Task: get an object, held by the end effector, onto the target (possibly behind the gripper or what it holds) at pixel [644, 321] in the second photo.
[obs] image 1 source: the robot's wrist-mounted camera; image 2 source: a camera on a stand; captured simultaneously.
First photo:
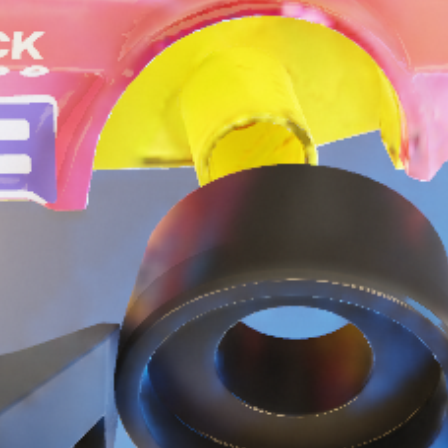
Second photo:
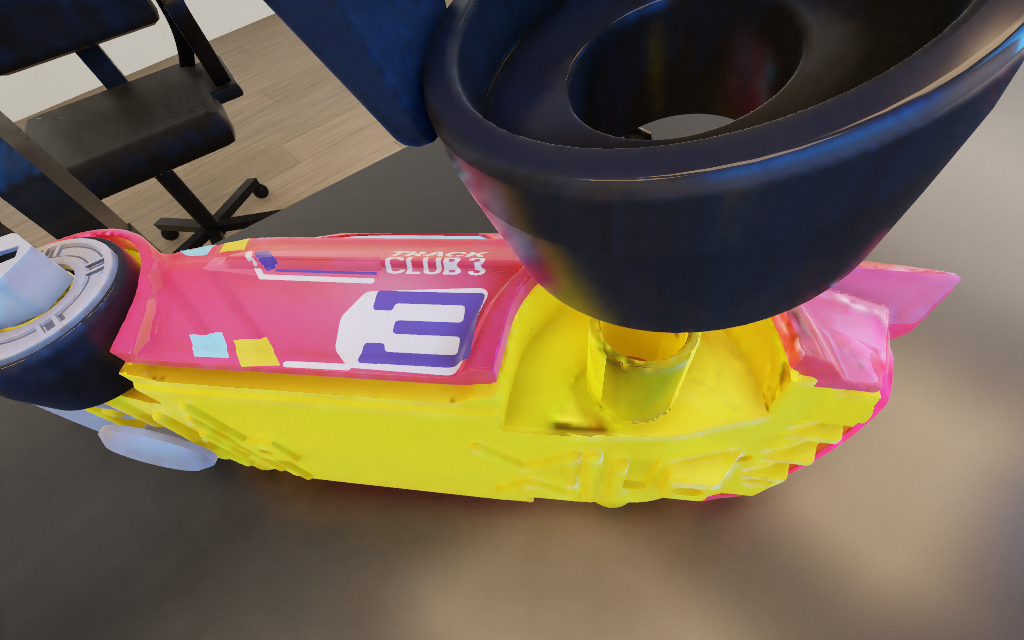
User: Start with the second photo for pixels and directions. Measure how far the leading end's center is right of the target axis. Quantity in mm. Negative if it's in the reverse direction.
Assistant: 0

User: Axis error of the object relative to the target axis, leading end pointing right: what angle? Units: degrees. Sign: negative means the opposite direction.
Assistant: 9

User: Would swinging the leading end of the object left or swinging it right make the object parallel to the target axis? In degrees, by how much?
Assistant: 9° left

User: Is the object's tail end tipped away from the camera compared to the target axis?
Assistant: no

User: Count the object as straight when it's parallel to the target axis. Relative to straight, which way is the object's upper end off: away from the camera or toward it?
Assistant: Its upper end is off toward the camera.

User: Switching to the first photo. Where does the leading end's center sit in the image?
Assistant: (295, 284)

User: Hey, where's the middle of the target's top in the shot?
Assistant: (258, 167)

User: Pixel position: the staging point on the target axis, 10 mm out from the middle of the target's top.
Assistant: (268, 201)

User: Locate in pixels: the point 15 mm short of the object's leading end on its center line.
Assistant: (294, 362)

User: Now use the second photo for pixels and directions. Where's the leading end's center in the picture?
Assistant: (676, 176)

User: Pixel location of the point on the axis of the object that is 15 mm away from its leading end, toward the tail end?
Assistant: (674, 62)

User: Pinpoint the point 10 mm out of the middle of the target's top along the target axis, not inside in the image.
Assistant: (651, 287)

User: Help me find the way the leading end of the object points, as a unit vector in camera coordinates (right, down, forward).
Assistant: [0.32, 0.47, 0.83]

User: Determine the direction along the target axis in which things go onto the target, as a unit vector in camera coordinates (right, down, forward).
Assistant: [0.12, 0.57, 0.81]

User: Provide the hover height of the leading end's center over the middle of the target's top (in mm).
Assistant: 32

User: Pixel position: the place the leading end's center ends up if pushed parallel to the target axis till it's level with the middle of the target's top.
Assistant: (644, 321)

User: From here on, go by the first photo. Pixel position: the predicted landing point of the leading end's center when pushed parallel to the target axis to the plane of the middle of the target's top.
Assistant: (258, 167)
